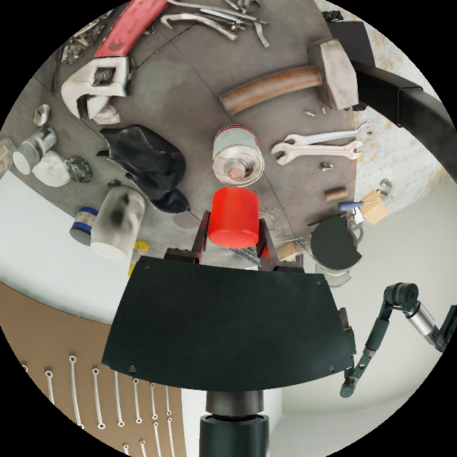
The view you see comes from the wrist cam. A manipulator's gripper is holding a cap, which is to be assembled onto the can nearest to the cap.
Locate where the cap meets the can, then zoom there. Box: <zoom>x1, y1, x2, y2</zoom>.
<zoom>180, 140, 300, 260</zoom>
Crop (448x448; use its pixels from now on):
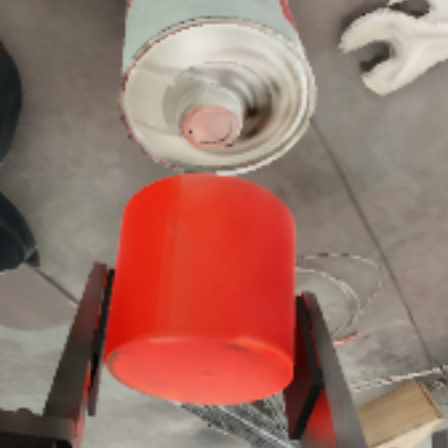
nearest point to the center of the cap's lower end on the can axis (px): [216, 196]
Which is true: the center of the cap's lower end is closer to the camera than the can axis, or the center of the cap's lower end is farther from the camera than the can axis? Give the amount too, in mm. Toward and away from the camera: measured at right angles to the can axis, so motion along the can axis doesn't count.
14.5 mm farther
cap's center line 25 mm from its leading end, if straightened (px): [212, 289]
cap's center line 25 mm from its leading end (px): [203, 295]
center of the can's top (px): [210, 127]
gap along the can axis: 34.2 mm
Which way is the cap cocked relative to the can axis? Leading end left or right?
right
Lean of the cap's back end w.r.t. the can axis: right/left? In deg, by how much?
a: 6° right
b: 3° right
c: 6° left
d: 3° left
c
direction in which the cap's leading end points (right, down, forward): [0.08, -0.90, 0.43]
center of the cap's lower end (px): [208, 228]
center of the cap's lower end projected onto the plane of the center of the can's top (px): [203, 159]
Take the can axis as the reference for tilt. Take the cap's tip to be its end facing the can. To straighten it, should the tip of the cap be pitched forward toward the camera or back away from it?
The tip should be pitched back away from the camera.
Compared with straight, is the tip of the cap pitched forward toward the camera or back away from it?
The tip is pitched forward toward the camera.
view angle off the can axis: 38°
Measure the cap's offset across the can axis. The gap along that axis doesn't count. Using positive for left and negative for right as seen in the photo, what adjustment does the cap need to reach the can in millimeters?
-3.4 mm
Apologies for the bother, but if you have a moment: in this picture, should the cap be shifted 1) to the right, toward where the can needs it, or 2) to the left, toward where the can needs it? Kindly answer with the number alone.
1
